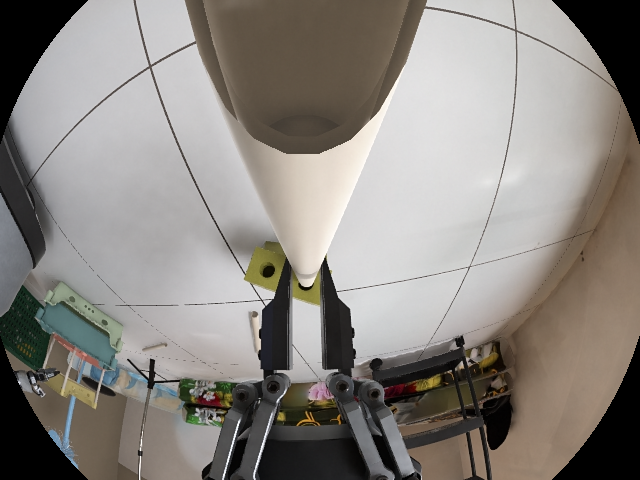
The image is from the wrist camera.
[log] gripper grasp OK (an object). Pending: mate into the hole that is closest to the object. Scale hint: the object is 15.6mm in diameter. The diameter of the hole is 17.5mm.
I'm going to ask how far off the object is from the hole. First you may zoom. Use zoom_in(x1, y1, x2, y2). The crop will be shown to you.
zoom_in(260, 230, 360, 330)
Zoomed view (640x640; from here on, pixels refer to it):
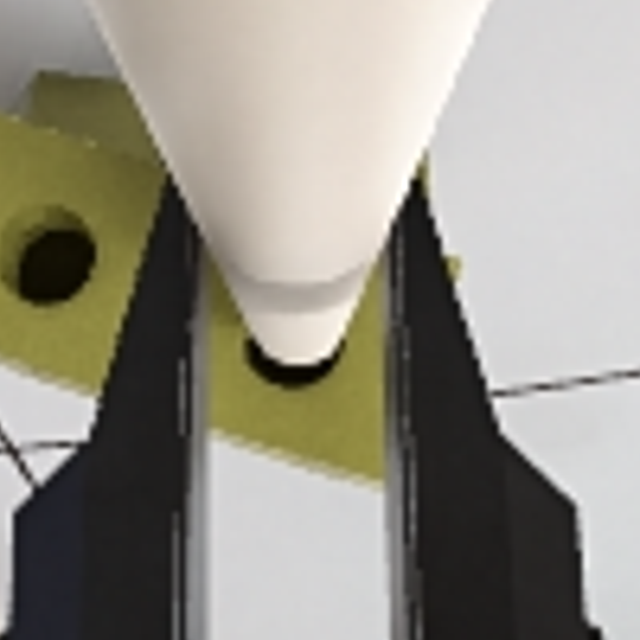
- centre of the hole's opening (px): [292, 336]
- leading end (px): [298, 318]
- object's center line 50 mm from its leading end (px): [297, 289]
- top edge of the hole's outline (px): [293, 283]
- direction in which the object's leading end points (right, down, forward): [-0.06, 0.24, 0.97]
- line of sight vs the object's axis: 4 degrees
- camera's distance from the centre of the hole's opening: 24.6 cm

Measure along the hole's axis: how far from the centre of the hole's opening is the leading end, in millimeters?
Hard to tell from nearly end-on: probably 0 to 9 mm. A look from the side would help.
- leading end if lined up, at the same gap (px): [292, 333]
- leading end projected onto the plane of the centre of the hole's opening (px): [298, 320]
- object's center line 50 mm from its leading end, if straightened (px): [297, 263]

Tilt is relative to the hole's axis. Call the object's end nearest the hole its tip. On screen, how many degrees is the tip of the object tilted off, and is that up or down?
4°, up

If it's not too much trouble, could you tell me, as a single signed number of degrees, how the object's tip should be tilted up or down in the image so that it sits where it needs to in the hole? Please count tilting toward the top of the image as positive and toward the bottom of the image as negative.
-4°

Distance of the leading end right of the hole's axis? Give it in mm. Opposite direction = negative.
0.9

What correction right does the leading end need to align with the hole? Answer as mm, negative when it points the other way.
-0.9
